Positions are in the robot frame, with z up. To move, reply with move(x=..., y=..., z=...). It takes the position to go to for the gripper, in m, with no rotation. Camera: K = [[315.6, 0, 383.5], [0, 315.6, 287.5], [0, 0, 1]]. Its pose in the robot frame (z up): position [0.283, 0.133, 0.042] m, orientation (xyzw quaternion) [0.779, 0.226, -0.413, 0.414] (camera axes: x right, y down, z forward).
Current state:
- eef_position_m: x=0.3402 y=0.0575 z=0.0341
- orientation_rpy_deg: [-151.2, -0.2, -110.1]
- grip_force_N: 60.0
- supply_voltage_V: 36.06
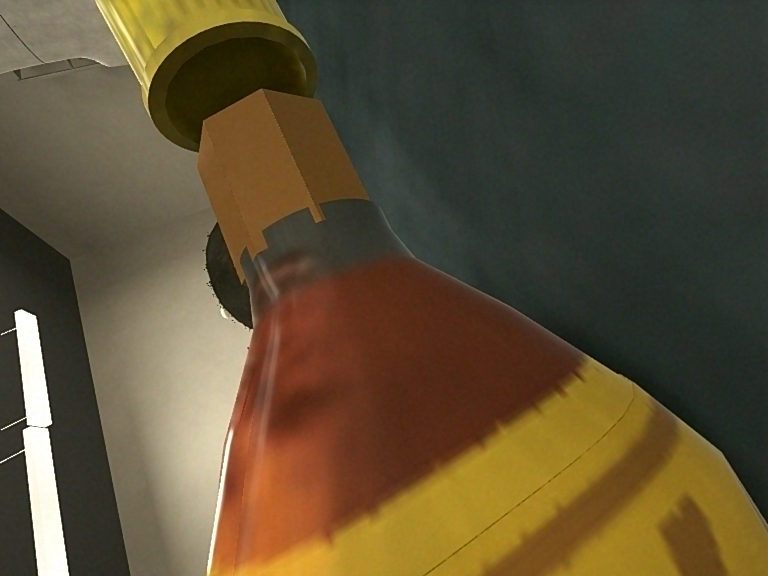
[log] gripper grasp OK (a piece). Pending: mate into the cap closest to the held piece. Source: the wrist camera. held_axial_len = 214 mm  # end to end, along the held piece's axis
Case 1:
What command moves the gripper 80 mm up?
move(x=0.3402, y=0.0575, z=0.1141)

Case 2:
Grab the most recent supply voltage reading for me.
36.06 V
